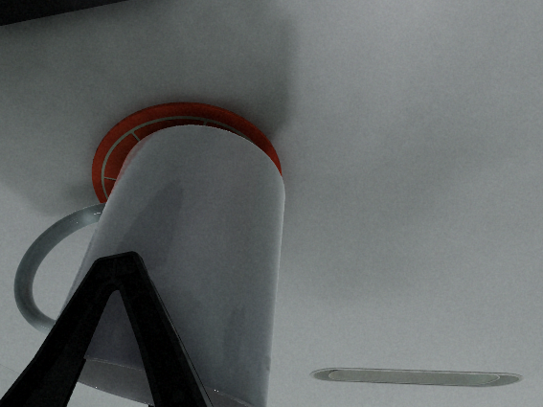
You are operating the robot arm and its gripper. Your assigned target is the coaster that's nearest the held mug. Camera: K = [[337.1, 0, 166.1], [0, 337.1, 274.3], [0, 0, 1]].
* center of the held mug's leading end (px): (200, 192)
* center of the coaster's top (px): (184, 192)
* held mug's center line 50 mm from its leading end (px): (178, 280)
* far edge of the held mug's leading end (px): (196, 236)
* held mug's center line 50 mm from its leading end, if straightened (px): (196, 280)
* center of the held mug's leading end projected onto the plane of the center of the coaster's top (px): (201, 177)
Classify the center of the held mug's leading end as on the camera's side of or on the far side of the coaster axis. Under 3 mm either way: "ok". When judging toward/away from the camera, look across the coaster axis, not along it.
camera's side
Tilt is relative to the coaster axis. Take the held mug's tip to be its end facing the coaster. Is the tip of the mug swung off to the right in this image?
Yes.
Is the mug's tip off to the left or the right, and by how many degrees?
The right, 9°
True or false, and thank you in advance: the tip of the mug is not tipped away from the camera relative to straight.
True
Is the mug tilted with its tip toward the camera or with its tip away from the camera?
It's tilted 3° with its tip toward the camera.
